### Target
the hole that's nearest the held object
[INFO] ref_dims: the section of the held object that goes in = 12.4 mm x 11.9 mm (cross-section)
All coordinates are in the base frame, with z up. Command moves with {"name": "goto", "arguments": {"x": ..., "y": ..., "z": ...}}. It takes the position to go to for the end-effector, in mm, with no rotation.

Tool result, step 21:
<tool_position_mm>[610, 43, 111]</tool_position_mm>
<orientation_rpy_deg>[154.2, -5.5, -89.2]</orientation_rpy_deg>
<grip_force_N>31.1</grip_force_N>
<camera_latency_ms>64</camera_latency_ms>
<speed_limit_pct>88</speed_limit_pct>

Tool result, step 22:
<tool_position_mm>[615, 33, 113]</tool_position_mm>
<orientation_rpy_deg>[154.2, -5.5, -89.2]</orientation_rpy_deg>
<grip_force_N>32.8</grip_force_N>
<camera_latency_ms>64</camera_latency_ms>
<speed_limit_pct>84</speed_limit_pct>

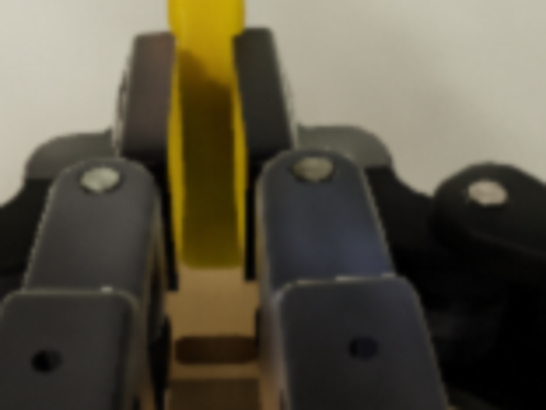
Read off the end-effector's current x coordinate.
615 mm
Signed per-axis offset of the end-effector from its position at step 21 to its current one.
[5, -10, 2]
